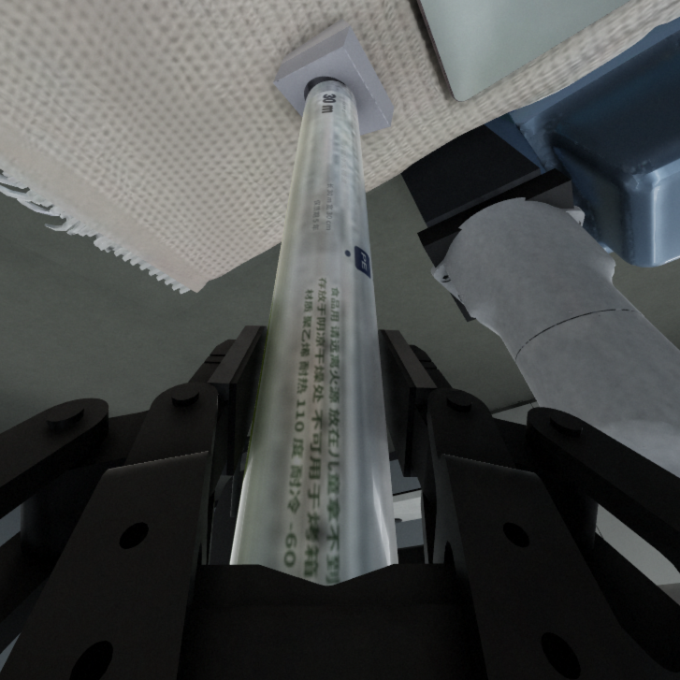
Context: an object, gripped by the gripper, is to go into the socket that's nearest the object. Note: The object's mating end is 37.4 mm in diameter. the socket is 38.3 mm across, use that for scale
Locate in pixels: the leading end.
[330, 105]
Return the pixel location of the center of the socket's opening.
[328, 99]
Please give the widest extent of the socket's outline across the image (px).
52 px
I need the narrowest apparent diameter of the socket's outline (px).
41 px
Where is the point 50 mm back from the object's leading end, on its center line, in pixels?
[329, 144]
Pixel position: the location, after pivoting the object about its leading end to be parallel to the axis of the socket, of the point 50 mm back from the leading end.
[314, 159]
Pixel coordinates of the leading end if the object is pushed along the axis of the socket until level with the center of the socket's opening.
[332, 100]
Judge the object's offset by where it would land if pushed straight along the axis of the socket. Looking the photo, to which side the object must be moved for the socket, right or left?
Left
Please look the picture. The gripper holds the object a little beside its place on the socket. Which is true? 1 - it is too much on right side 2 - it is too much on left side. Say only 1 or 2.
1
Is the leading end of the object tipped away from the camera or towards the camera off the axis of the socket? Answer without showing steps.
away
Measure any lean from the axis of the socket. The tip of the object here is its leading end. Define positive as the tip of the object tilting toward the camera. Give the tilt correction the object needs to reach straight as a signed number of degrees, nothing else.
19
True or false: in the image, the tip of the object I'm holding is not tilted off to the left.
False
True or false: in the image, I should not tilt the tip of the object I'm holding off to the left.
True
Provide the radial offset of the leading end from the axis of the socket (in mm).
2.9 mm
